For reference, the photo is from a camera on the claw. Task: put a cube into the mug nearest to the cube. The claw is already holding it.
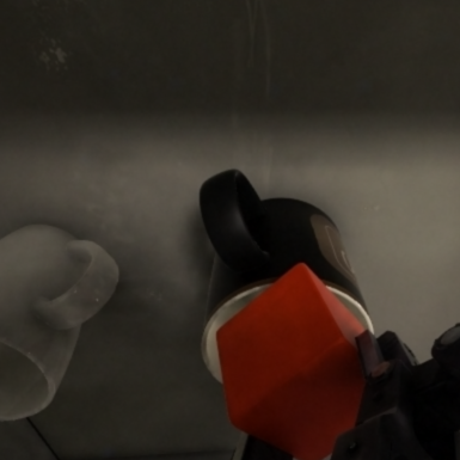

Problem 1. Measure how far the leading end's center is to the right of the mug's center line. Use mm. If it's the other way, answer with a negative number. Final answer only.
2.4
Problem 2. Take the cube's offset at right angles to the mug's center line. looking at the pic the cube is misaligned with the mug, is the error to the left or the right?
to the right
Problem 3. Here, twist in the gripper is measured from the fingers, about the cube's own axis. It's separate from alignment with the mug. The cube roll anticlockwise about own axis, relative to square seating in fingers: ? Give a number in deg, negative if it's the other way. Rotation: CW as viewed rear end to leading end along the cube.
-1
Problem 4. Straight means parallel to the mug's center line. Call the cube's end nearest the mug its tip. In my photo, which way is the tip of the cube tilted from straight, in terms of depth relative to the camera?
Away from the camera
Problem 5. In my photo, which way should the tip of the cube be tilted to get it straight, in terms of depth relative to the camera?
Toward the camera
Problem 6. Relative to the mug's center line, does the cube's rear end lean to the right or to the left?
right
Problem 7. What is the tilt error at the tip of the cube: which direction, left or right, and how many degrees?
Left, 11°
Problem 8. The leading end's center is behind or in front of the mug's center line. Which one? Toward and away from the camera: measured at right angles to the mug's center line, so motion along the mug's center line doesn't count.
in front
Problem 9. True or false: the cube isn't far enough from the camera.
True
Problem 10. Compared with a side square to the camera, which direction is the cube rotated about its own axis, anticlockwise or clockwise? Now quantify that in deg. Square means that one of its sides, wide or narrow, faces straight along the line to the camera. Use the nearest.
21° anticlockwise
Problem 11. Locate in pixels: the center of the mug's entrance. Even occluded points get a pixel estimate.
(289, 350)
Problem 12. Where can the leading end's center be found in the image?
(291, 326)
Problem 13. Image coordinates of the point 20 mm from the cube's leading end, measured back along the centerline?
(303, 356)
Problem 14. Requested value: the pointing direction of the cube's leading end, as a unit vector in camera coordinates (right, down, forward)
[-0.27, -0.59, 0.76]
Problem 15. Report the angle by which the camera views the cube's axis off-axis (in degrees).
42
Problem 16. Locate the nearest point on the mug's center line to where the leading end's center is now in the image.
(290, 368)
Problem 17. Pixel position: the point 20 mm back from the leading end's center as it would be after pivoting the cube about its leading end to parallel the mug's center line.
(295, 359)
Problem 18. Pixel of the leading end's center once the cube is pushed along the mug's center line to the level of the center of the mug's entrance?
(289, 308)
